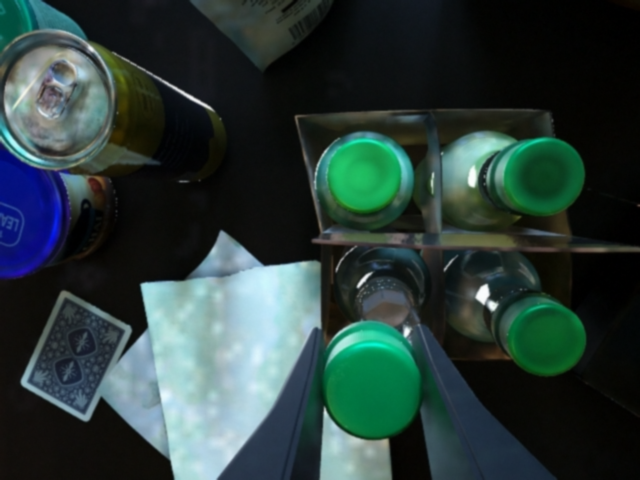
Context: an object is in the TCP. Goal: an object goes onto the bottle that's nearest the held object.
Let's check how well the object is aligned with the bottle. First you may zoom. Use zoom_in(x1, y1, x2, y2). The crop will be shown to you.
zoom_in(280, 270, 470, 460)
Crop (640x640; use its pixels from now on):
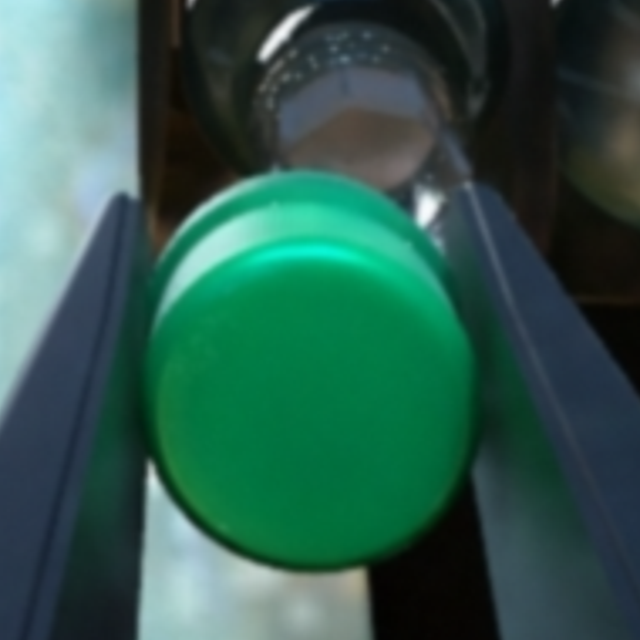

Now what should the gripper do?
Swing the object's back end 2.1° further from the camera, pivoting on its leading end. Shift the object 0.0073 m to the right and 0.0016 m nearer to the camera. Then slide it straight on.

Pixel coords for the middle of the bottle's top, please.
(368, 192)

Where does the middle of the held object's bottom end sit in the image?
(300, 319)

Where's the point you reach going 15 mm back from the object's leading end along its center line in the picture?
(307, 388)

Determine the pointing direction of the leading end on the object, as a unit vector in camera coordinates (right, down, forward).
[0.08, -0.07, 0.99]

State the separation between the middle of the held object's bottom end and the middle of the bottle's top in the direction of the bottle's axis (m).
0.0285 m

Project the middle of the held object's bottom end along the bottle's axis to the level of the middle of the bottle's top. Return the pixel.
(298, 213)
